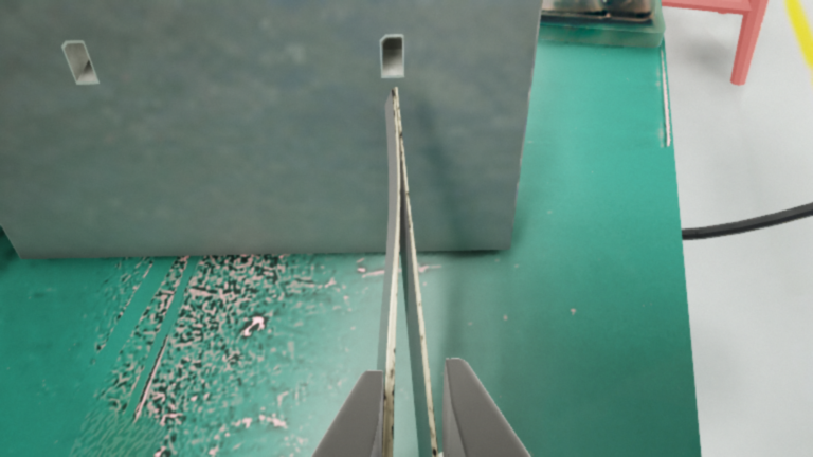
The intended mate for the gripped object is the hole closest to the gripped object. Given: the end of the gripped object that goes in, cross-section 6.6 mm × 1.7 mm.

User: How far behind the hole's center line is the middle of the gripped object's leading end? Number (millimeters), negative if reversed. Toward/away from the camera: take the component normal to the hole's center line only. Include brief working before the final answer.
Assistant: Leading end at (391, 95), hole at (392, 56)
Gap along the axis ≈ 16.6 mm
Pushed straight in, it lands at (391, 50)
Its miss has a component of 6.6 px toward the viewer
Scale that way ≈ 4.08 px/mm
Offset = 6.6 / 4.08 = 1.6 mm
Final answer: -1.6
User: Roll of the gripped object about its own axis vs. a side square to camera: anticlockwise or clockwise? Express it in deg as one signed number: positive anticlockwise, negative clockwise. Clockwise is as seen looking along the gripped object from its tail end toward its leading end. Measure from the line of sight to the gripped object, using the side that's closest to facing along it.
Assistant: -14
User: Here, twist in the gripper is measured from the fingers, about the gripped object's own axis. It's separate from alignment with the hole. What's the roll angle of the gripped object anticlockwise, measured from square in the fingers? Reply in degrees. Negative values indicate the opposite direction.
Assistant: -14
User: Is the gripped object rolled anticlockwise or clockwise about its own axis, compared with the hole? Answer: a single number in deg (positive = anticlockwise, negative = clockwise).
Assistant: -15
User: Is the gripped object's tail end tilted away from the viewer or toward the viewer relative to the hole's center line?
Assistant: away
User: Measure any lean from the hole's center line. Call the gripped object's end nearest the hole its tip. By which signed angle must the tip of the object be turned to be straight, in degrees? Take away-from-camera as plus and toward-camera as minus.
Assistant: +21°
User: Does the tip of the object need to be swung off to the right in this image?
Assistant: Yes.
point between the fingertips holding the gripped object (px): (412, 393)
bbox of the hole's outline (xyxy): [381, 37, 402, 75]
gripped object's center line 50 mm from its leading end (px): (399, 343)
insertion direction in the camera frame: [-0.01, -0.71, 0.70]
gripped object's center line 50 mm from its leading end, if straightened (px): (391, 290)
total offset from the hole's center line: 1.6 mm
